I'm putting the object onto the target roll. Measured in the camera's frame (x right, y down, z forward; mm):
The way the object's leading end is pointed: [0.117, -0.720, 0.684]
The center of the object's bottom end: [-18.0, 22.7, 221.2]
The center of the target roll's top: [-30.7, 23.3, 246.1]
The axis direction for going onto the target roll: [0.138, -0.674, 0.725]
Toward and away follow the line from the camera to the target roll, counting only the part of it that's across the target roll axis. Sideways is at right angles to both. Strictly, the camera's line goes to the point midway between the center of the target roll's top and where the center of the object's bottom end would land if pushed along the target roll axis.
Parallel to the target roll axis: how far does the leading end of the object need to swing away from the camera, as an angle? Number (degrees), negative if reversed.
3.1

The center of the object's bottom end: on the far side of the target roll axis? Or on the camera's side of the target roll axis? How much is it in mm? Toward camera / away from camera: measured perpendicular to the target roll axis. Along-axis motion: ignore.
camera's side, 20.6 mm

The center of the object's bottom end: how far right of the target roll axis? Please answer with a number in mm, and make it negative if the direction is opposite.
10.1

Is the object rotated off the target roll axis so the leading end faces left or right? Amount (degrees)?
left, 2.1 deg
